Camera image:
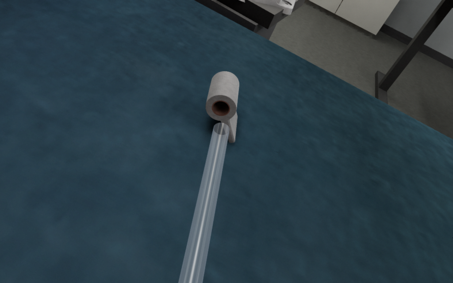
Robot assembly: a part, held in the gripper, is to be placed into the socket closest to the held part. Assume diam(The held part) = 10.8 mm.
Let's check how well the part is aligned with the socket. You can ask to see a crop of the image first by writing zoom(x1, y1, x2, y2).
zoom(180, 80, 280, 180)
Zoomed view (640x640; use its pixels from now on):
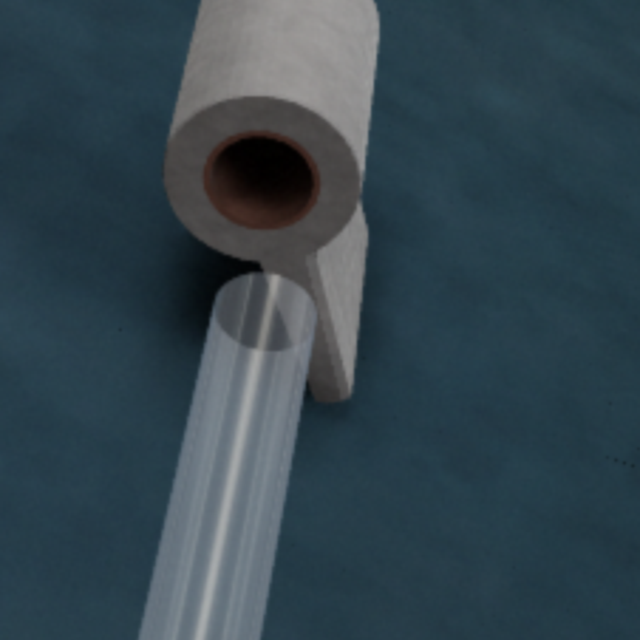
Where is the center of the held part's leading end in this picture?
(265, 312)
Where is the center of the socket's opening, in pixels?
(261, 181)
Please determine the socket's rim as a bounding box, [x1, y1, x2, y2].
[210, 136, 313, 224]
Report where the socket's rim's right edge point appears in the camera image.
(313, 189)
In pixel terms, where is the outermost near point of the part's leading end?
(271, 273)
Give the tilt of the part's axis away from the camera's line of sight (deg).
42°
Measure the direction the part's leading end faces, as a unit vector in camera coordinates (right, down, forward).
[0.12, -0.68, 0.72]
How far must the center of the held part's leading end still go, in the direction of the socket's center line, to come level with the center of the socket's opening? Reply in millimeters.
20 mm
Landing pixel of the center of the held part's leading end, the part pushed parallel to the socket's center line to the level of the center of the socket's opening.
(282, 206)
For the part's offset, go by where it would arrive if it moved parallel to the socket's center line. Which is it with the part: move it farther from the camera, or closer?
Move it closer to the camera, 3 mm.
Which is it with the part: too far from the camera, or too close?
Too far from the camera, 3 mm.
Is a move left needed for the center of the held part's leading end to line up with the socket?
yes
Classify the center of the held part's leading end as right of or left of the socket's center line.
right
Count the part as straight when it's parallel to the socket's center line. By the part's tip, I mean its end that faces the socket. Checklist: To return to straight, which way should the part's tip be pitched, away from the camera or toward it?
The tip should be pitched 5° away from the camera.
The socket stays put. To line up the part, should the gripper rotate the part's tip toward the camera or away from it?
Rotate the tip 5° away from the camera.
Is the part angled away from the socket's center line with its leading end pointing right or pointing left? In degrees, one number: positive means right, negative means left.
2
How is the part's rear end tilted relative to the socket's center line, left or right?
left
